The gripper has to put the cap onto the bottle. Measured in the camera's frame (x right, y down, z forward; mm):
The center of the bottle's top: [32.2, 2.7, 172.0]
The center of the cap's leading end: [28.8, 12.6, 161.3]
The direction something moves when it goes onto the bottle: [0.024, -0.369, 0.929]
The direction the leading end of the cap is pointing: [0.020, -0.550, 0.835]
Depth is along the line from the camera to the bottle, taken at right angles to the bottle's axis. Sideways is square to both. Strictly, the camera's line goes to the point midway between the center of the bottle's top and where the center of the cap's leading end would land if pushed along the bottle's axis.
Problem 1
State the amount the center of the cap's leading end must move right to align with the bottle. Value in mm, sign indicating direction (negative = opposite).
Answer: 5
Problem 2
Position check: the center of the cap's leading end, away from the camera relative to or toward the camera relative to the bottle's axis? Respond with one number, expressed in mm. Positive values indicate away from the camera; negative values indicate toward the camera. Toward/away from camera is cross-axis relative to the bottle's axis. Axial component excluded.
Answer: 4
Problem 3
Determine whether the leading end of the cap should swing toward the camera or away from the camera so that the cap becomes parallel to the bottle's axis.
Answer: Away
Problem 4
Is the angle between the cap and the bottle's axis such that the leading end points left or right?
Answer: Right
